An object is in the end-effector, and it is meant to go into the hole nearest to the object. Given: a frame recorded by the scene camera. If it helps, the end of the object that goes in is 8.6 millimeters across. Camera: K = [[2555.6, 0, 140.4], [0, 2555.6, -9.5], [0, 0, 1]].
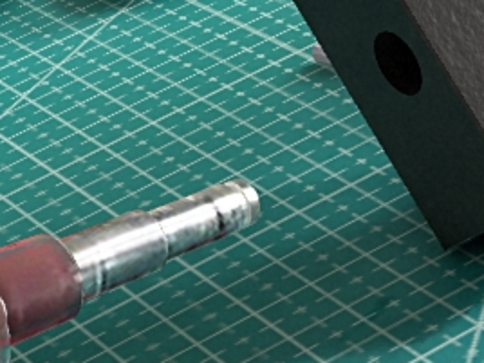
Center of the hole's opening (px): (397, 63)
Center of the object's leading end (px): (247, 200)
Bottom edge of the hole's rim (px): (416, 94)
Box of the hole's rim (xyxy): [374, 31, 421, 95]
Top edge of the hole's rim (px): (379, 32)
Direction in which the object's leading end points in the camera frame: [0.79, -0.26, 0.56]
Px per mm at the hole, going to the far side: 3.6
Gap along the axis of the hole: 30.8 mm
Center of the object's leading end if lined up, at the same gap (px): (229, 160)
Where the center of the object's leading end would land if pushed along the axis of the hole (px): (414, 102)

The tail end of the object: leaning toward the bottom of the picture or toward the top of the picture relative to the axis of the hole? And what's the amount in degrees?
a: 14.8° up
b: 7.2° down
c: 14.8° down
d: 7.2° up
d

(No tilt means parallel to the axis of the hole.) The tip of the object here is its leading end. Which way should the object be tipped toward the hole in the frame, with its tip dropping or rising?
rising

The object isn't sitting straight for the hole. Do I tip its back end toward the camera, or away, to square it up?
Away

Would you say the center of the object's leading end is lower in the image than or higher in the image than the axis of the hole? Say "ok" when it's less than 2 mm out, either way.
Lower
